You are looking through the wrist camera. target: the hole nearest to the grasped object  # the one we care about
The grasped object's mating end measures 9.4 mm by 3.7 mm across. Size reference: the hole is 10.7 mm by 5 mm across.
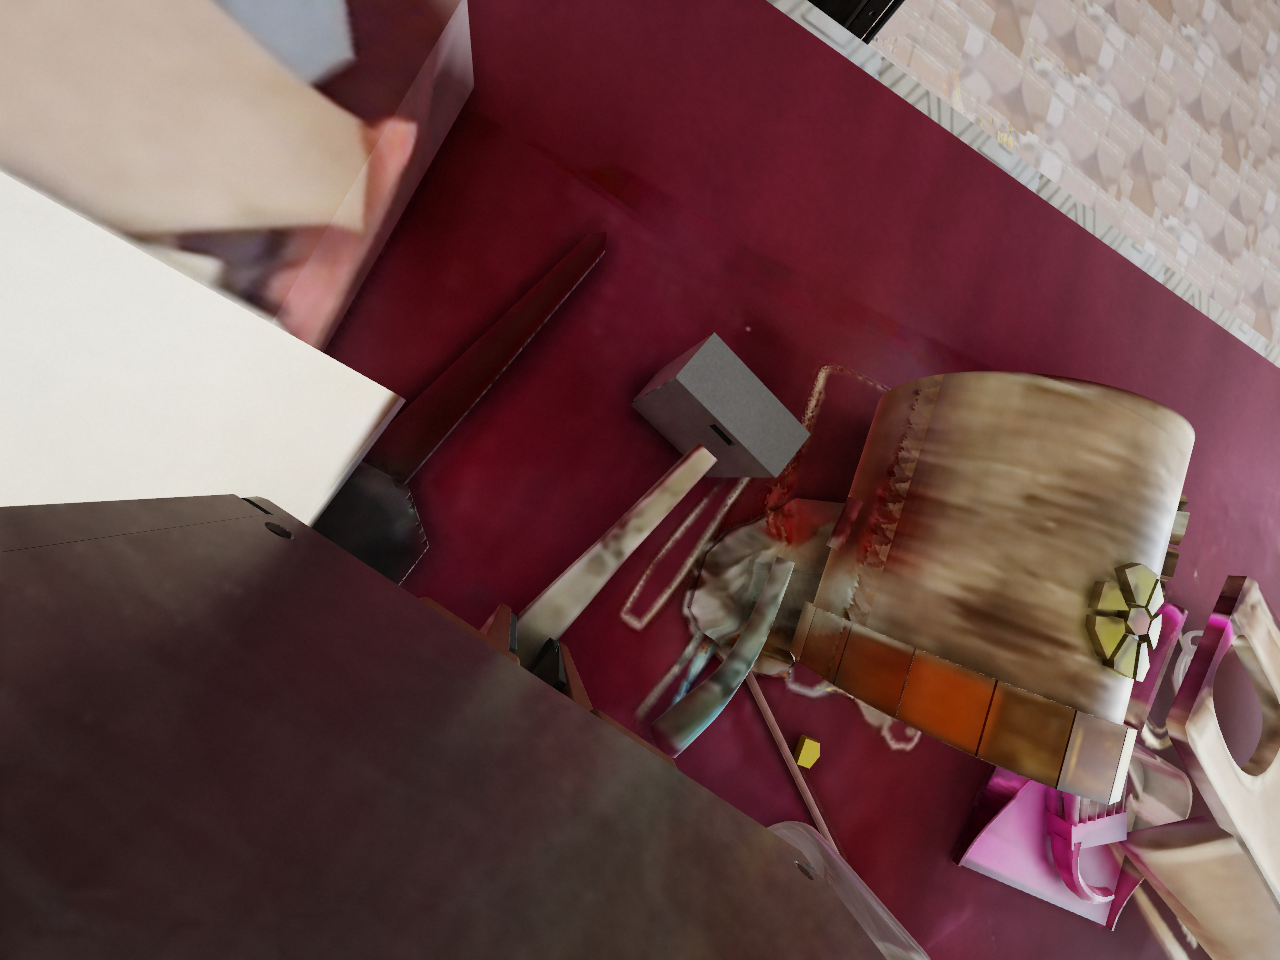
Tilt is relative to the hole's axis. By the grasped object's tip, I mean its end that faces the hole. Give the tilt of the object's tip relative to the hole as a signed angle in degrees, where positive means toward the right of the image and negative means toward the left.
+4°

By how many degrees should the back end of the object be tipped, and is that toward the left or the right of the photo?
4°, toward the right.

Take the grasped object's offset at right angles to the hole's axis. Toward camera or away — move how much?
2 mm away from the camera.

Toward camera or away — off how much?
2 mm toward the camera.

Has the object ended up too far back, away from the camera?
No

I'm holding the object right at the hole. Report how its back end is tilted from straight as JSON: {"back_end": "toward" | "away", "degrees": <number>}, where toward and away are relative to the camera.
{"back_end": "away", "degrees": 14}

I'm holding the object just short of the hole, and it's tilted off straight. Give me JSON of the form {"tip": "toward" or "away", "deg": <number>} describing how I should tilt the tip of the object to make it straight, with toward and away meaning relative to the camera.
{"tip": "away", "deg": 14}

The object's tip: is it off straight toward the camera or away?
Toward, by 14°.
